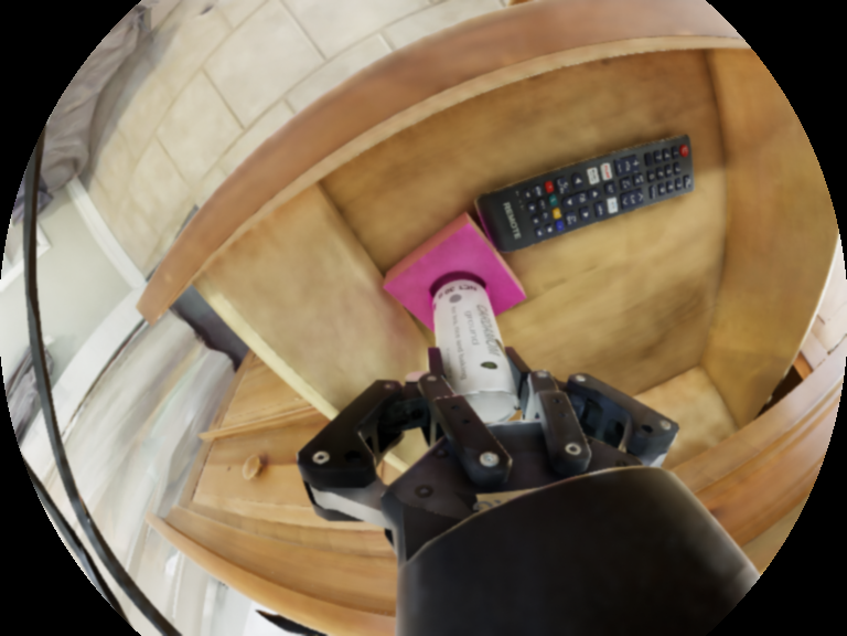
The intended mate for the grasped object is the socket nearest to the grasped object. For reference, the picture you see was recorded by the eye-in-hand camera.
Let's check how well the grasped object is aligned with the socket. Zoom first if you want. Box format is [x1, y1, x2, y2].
[340, 230, 560, 450]
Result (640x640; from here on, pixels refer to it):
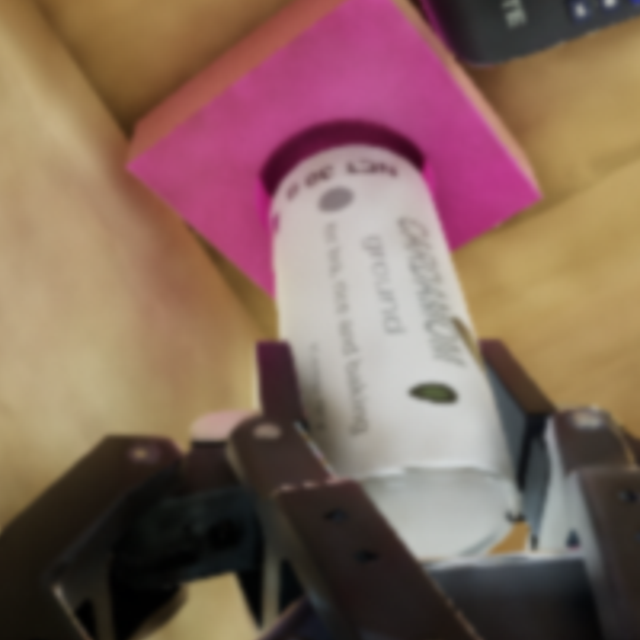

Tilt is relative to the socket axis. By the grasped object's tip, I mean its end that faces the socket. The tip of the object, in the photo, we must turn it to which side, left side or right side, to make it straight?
right

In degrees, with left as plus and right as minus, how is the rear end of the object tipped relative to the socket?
-3°

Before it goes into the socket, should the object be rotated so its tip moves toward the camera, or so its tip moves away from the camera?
It should be rotated so its tip moves away from the camera.

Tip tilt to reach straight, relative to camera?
2° away from the camera.

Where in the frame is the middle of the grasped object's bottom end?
(350, 210)

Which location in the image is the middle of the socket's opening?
(345, 196)

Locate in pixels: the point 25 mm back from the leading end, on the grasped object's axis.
(364, 279)

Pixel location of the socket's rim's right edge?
(434, 187)

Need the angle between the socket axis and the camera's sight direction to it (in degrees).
36

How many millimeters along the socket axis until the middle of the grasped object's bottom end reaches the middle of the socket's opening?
2.9 mm

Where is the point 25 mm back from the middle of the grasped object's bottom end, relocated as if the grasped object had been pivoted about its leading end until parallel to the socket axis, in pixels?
(357, 277)

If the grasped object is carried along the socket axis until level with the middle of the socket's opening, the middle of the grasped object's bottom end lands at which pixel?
(349, 203)
